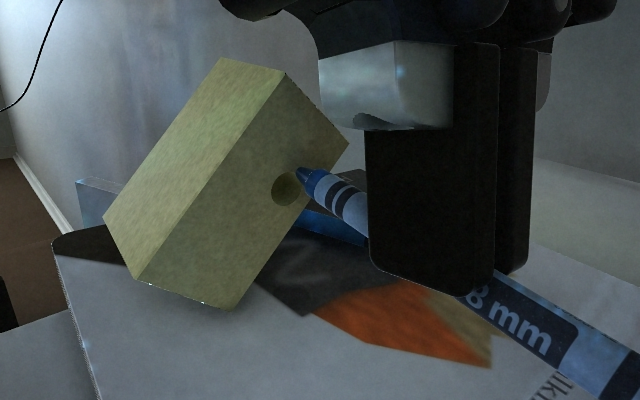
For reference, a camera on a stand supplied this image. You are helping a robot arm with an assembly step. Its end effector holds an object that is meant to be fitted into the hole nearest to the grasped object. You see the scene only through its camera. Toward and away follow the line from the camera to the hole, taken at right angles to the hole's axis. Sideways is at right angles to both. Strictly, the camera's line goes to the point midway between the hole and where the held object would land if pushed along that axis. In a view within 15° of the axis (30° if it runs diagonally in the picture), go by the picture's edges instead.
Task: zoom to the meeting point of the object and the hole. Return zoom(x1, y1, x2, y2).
zoom(250, 90, 380, 220)
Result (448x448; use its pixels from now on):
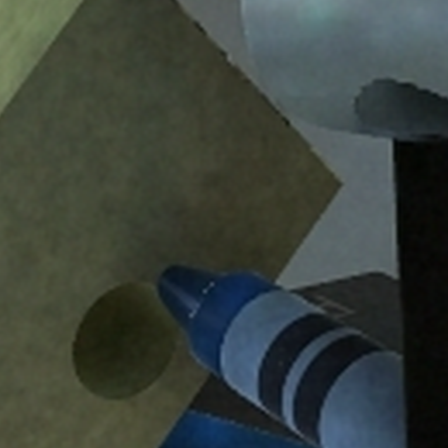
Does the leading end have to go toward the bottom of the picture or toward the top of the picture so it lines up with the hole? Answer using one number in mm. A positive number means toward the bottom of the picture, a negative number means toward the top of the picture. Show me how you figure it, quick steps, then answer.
Leading end at [167, 279], hole at [127, 341]
Gap along the axis ≈ 1.5 mm
Pushed straight in, it lands at [156, 273]
Its miss has a component of 73.9 px toward the top of the picture
Scale that way ≈ 12.46 px/mm
Offset = 73.9 / 12.46 = 5.9 mm
Answer: +5.9
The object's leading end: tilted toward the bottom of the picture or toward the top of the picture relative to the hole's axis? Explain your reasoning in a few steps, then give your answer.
Leading end at [167, 279]
20 mm back along its center line: [329, 383]
If it were straight, that would be at [330, 368]
The difference has a component of 13.3 px toward the bottom of the picture
At about 14.56 px/mm, that's 13.3 / 14.56 = 0.9 mm
Its tail end leans asin(0.9 / 20) = 3° that way, so its leading end points toward the top of the picture
Answer: Up
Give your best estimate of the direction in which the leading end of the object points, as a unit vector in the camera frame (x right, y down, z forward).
[-0.60, -0.41, 0.69]
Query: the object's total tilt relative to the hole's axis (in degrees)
3
